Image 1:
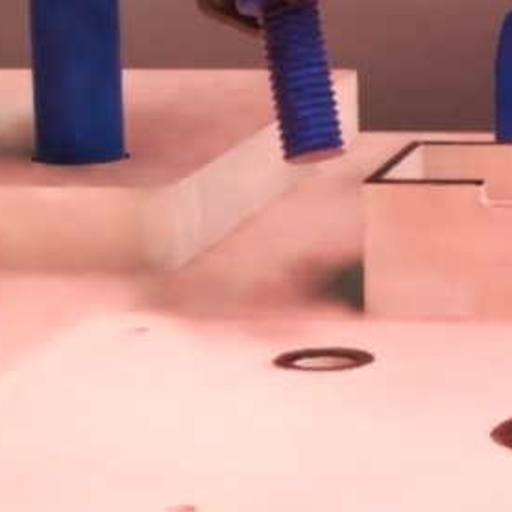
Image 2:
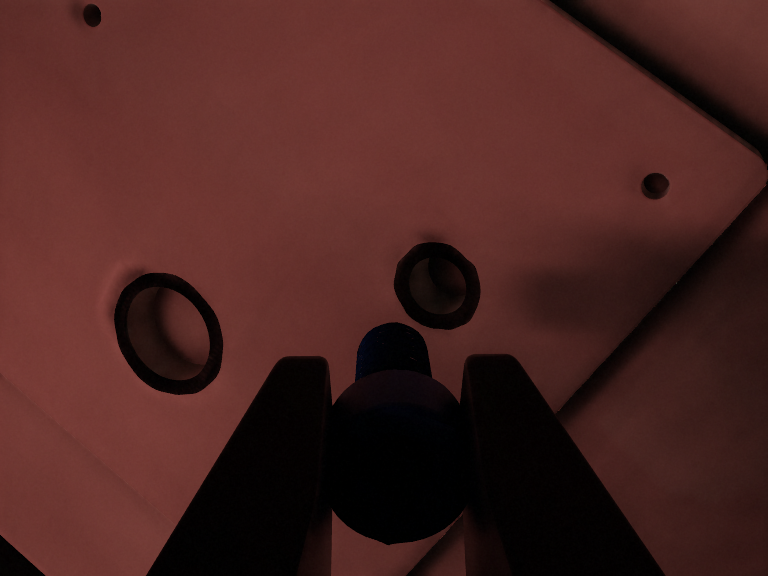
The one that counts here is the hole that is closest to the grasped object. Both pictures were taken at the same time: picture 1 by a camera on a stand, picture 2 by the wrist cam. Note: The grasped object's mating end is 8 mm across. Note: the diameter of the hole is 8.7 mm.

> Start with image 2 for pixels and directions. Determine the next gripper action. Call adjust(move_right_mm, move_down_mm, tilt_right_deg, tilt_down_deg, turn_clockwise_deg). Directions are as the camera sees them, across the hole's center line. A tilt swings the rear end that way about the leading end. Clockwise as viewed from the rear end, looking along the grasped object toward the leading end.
adjust(-2.5, -0.4, -21, 2, 0)
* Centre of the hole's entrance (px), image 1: (323, 359)
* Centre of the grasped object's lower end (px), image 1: (314, 157)
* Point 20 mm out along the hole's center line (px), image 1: (320, 203)
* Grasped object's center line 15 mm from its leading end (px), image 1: (293, 40)
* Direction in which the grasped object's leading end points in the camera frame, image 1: [0.17, 0.98, -0.08]
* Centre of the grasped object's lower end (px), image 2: (392, 354)
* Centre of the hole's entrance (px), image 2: (436, 287)
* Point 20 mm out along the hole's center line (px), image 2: (388, 333)
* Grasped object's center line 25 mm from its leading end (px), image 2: (397, 460)
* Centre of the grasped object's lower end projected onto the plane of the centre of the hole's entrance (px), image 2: (452, 291)
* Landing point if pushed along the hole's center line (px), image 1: (319, 355)
